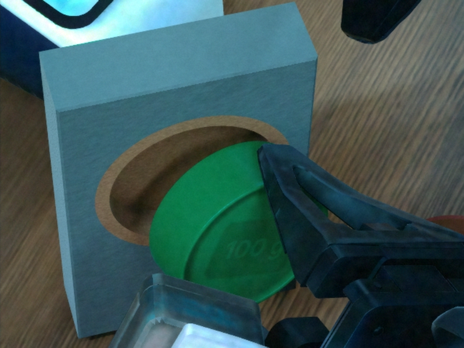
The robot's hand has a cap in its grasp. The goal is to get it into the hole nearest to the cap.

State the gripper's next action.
Tilt the cap's rear end 16° left and 4° away from the camera, pivoting on its leading end. Move the cap 7 mm left and 6 mm toward the camera. Then push it straight in.
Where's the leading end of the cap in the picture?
(224, 210)
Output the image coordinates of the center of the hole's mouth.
(194, 183)
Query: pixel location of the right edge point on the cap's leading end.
(295, 165)
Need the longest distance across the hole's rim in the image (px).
175
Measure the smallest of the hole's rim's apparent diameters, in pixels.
102
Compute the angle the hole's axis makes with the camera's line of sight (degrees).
54
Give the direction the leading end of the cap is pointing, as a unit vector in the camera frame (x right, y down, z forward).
[-0.51, -0.60, 0.61]
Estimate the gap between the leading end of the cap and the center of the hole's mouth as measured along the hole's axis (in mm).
12
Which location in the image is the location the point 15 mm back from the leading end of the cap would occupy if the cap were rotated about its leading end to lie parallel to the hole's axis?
(234, 240)
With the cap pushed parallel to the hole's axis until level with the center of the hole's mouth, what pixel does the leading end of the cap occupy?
(215, 186)
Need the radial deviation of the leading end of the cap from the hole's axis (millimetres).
10
